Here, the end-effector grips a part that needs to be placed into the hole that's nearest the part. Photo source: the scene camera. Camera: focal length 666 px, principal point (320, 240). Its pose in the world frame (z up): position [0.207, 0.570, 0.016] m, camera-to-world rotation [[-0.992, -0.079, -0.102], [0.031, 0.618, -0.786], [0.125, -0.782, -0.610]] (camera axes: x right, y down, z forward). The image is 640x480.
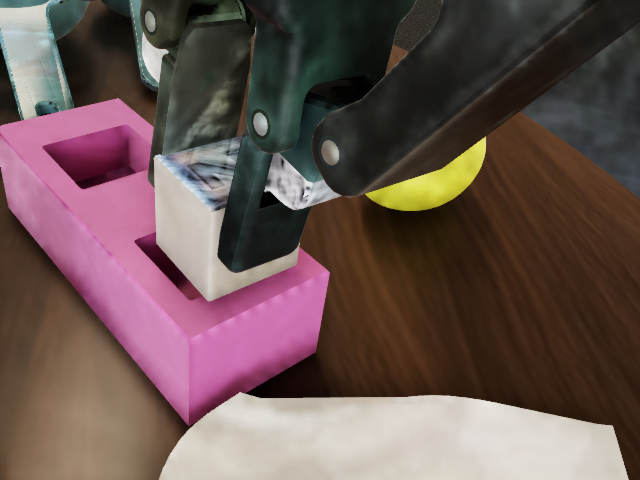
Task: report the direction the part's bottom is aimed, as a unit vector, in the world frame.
[0.01, 0.00, -1.00]

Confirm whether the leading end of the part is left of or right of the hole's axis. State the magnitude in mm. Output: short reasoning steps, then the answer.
Bottom at (226, 255), hole at (208, 249)
Gap along the axis ≈ 0.8 mm
Pushed straight in, it lands at (226, 257)
Its miss has a component of 18.3 px right
Scale that way ≈ 3.71 px/mm
Offset = 18.3 / 3.71 = 4.9 mm
Answer: Right, 4.9 mm

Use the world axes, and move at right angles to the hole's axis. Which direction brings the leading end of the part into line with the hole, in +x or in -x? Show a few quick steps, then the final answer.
Move right ≈ -4.9 mm, along [-1.00, -0.06, 0.00]
Move away from the camera ≈ 3.0 mm, along [0.06, -1.00, 0.00]
x: -4.9 × -1.0 + 3.0 × 0.06 = 5.1 mm
Answer: +x

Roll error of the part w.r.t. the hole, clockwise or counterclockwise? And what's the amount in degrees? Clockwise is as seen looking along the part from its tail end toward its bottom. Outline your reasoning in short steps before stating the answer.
Across its bottom, its midline runs from (180, 272) to (269, 238)
Matched to the hole, that would run from (181, 274) to (268, 237)
So it's rolled about 2° clockwise
Answer: Clockwise, 2°

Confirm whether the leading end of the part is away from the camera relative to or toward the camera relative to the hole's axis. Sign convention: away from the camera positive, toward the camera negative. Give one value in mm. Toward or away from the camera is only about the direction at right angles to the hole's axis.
-3.0

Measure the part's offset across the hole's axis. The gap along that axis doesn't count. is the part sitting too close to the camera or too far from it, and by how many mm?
too close to the camera, 3.0 mm

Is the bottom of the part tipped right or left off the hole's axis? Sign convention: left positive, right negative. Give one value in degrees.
+1

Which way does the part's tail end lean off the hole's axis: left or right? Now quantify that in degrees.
Right, 1°

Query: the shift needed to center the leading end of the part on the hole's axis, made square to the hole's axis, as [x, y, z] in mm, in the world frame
[5.1, -2.7, 0.0]

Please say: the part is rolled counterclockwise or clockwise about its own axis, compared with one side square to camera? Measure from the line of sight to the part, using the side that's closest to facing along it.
Counterclockwise

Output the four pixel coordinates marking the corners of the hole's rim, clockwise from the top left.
(131, 240), (223, 206), (284, 258), (190, 301)

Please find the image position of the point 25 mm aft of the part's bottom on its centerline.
(232, 177)

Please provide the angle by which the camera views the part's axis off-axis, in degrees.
50°

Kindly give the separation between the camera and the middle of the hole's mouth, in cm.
18.5 cm

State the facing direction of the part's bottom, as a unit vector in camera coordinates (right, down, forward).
[-0.14, 0.78, 0.61]

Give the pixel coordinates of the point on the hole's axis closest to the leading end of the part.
(208, 247)

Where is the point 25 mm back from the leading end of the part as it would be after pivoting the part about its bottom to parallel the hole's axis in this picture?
(230, 177)

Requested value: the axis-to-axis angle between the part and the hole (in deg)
1°
